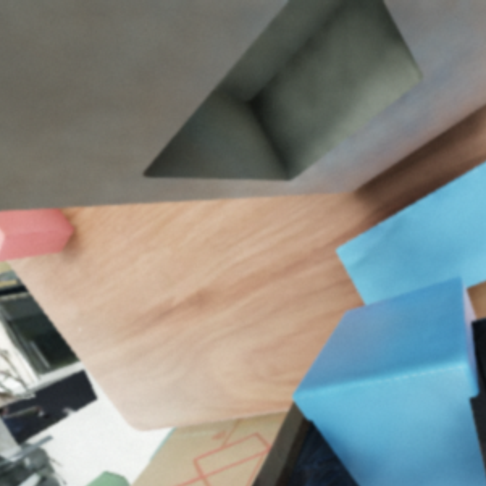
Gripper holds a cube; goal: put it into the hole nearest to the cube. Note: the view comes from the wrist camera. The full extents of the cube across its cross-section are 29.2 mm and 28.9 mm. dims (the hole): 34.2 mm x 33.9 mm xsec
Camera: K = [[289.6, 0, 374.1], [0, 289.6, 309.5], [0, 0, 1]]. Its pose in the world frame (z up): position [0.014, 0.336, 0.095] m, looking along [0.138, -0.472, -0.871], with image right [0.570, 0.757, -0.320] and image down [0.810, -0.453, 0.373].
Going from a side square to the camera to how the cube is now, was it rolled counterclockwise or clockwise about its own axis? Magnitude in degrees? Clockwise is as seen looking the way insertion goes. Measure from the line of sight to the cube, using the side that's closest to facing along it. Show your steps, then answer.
Across its leading end, its midline runs from [322, 344] to [463, 307]
Square to the camera, that would run from [315, 362] to [455, 293]
So it's rolled about 25° counterclockwise
Answer: 25 deg counterclockwise
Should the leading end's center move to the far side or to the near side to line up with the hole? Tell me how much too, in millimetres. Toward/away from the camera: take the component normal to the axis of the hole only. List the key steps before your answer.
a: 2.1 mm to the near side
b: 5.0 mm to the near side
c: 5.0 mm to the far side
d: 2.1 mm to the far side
Leading end at [385, 328], hole at [305, 119]
Gap along the axis ≈ 35.8 mm
Pushed straight in, it lands at [284, 138]
Its miss has a component of 6.3 px to the far side
Scale that way ≈ 2.97 px/mm
Offset = 6.3 / 2.97 = 2.1 mm
Answer: a
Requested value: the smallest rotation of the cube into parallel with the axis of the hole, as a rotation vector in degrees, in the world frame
[-1, -8, 6]
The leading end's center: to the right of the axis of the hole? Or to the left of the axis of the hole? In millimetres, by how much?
4.2 mm left
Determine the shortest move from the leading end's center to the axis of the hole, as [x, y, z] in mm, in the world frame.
[0.6, 4.6, 0.2]
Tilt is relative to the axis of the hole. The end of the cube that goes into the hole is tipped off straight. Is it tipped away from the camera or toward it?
toward
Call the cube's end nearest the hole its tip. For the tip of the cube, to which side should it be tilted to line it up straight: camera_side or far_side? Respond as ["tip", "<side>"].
["tip", "far_side"]
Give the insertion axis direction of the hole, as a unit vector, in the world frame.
[-0.99, 0.14, 0.00]
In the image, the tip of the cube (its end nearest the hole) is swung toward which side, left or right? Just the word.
right
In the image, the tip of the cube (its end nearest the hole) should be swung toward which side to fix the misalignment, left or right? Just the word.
left
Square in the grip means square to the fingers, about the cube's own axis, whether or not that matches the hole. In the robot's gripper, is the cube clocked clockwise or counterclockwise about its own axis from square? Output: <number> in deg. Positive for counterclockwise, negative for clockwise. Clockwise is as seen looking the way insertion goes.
6
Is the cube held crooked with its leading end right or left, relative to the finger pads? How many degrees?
1 deg right
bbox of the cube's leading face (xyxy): [287, 274, 467, 397]
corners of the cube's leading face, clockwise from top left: [344, 310], [461, 274], [467, 363], [287, 397]
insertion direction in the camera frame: [-0.46, -0.86, -0.20]
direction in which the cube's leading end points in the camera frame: [-0.41, -0.83, -0.37]
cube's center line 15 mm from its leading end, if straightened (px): [420, 393]
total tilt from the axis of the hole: 10 deg
